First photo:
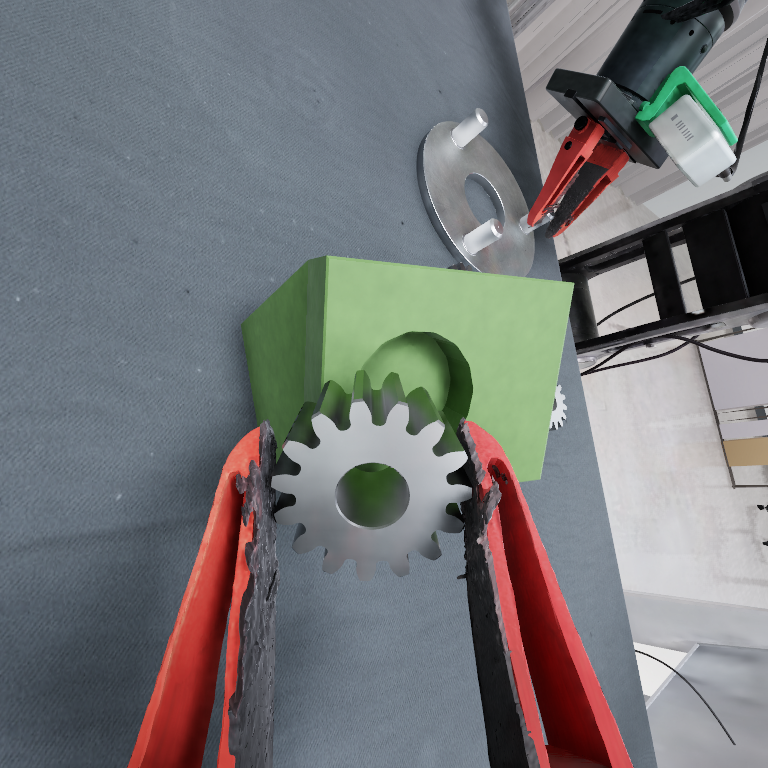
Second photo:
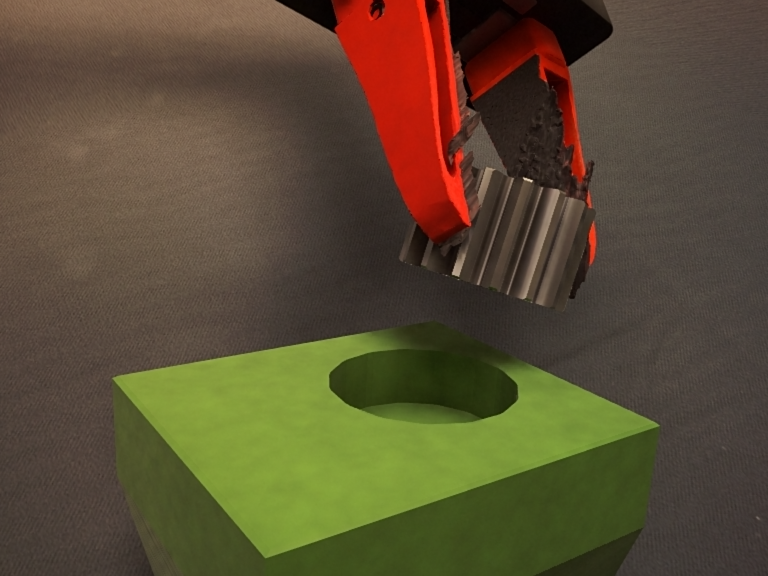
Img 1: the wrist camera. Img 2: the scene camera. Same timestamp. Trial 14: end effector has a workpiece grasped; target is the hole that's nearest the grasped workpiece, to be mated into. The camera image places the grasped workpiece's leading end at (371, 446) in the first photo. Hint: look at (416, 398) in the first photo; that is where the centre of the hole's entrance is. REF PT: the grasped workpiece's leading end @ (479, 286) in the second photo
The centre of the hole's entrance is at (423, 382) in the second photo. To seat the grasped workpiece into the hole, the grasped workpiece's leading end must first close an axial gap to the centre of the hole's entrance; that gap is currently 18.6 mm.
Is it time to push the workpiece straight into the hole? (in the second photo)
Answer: No. Swing the workpiece's rear end 13 degrees left and 15 degrees to the near side, pivoting on its leading end. Shift the workpiece 12 mm left and 20 mm to the near side. Then push it straight in.
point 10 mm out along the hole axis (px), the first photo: (430, 406)
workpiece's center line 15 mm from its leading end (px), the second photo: (498, 228)
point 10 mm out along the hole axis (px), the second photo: (425, 341)
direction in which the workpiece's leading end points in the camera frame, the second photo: [-0.30, 0.95, 0.04]
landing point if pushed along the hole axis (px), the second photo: (473, 356)
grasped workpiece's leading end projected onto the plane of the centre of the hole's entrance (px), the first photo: (350, 424)
